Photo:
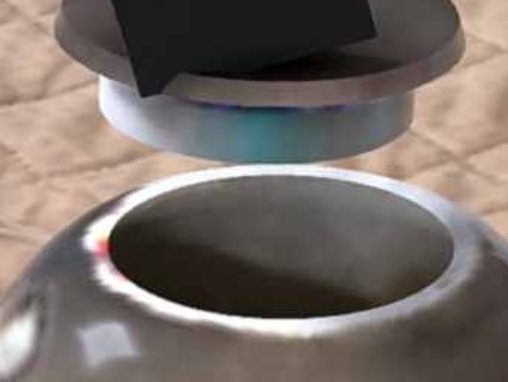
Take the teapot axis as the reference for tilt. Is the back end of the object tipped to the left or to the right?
right

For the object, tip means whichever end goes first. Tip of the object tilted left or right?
Left

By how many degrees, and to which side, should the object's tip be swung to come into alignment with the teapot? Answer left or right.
2 degrees, right

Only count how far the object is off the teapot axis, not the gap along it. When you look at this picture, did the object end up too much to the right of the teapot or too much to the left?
left

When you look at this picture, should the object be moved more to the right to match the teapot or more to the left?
right

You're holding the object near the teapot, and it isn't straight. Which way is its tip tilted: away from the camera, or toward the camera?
toward

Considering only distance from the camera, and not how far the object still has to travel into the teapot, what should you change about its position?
Move it farther from the camera

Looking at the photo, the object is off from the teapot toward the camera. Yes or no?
Yes
